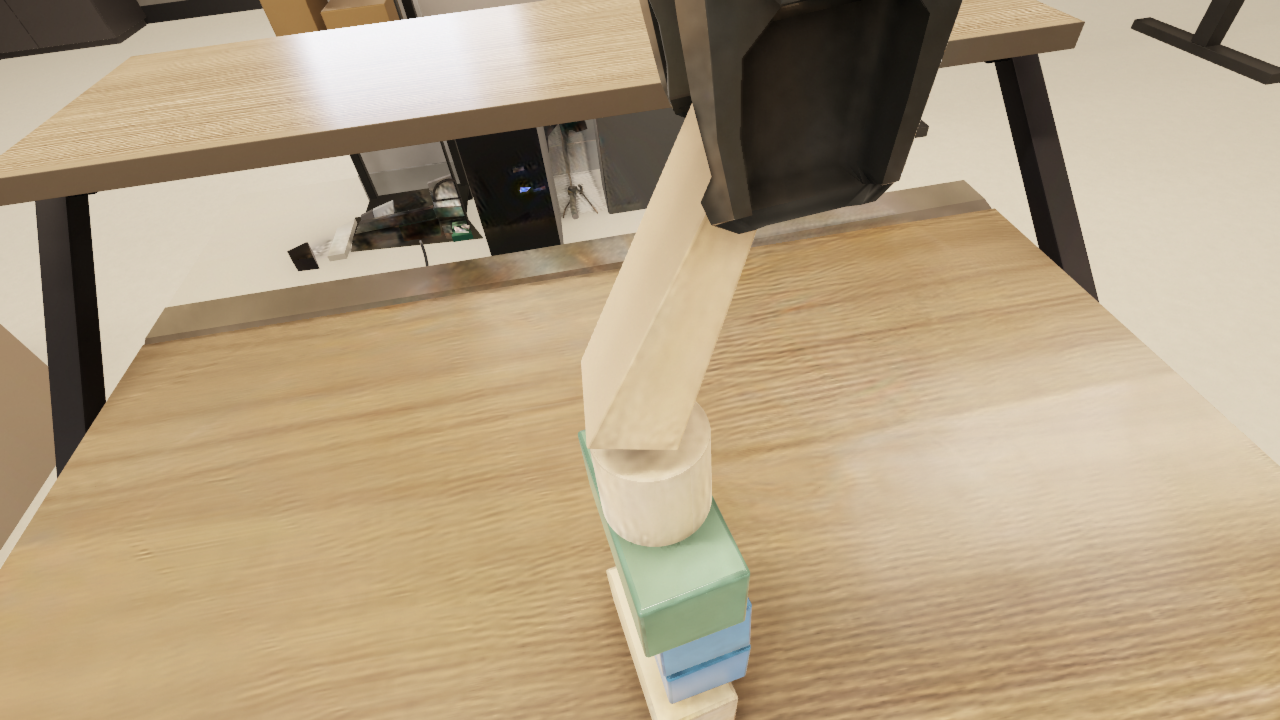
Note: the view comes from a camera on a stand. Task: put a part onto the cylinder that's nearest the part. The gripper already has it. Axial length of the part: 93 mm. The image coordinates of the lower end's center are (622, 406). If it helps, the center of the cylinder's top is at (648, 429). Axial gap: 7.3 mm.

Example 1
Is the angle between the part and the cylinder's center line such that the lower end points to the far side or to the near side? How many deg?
1.0° to the near side
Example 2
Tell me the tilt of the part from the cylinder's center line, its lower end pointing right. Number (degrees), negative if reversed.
-20.2
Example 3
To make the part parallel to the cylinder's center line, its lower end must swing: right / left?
Right
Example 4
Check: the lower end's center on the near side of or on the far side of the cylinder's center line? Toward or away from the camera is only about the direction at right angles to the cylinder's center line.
Far side
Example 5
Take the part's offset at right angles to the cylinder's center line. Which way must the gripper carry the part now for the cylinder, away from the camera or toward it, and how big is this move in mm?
Toward the camera, 2.2 mm.
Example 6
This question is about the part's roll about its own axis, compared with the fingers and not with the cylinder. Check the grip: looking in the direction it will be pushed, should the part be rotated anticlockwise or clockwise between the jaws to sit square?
It should be rotated anticlockwise between the jaws.
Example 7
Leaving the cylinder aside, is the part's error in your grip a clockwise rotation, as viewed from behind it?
Yes
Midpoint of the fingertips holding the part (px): (760, 156)
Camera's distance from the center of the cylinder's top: 14.6 cm
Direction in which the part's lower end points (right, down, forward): [-0.27, 0.72, 0.65]
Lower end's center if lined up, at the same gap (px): (646, 409)
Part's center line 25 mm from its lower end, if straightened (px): (609, 327)
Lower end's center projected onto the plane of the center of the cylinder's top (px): (625, 425)
